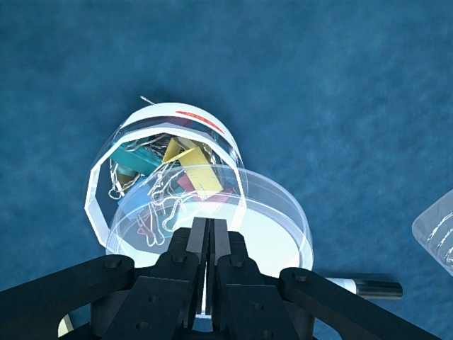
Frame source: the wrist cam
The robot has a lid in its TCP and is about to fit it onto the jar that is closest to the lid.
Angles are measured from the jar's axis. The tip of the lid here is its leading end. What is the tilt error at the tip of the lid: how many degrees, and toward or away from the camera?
19° toward the camera
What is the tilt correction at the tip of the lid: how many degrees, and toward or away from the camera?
19° away from the camera
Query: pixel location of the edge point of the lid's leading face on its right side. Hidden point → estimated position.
(305, 245)
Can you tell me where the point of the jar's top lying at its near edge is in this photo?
(169, 130)
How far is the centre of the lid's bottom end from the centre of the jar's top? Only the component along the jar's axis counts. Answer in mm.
23.5 mm
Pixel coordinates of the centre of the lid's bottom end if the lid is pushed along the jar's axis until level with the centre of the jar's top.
(210, 216)
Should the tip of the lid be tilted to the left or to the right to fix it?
The tip should be tilted to the left.
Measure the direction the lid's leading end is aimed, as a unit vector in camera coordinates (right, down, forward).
[0.02, -0.64, 0.77]
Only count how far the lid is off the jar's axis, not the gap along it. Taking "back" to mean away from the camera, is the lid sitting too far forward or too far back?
too far back
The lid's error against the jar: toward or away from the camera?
Away
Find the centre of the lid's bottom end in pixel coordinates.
(211, 237)
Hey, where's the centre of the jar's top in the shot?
(167, 207)
